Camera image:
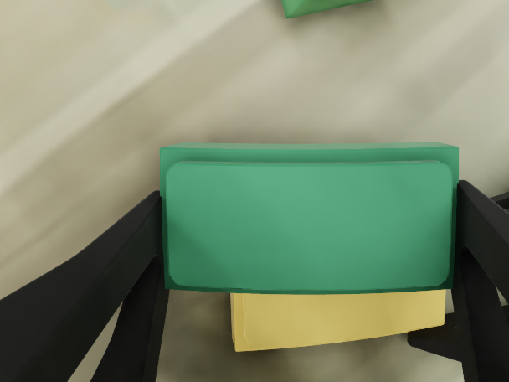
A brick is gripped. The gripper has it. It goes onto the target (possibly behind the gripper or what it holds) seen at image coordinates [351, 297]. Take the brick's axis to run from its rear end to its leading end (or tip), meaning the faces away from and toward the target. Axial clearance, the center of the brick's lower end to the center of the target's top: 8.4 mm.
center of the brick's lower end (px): [309, 207]
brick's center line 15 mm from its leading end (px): [309, 220]
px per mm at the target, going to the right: 3.5
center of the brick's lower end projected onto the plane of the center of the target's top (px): [301, 202]
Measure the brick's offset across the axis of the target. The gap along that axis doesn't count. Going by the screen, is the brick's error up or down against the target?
The error is up on the screen.
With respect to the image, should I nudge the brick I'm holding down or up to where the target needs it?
down
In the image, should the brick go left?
No
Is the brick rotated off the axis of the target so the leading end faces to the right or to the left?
right
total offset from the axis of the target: 31.1 mm
